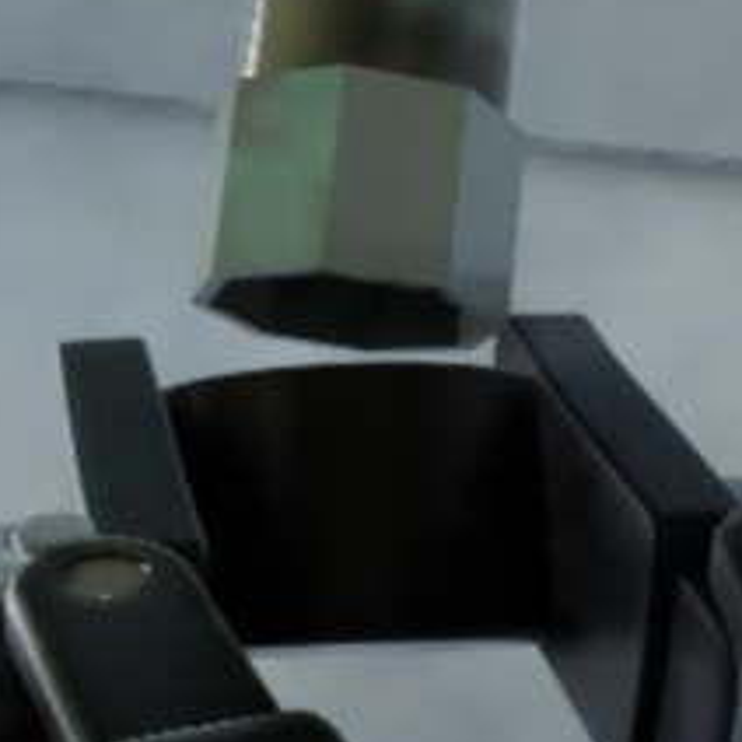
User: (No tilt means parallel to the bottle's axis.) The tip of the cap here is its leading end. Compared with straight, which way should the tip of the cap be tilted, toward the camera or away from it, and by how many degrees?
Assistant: Away from the camera, 4°
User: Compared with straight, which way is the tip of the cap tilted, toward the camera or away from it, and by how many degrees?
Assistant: Toward the camera, 4°
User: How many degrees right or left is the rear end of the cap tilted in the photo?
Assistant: 9° right.
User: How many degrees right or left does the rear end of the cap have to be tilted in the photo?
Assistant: 9° left.
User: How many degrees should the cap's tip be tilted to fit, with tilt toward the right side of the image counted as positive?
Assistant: 9°
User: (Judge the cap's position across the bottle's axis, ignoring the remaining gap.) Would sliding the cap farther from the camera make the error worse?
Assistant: No
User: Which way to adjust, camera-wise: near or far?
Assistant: Far.
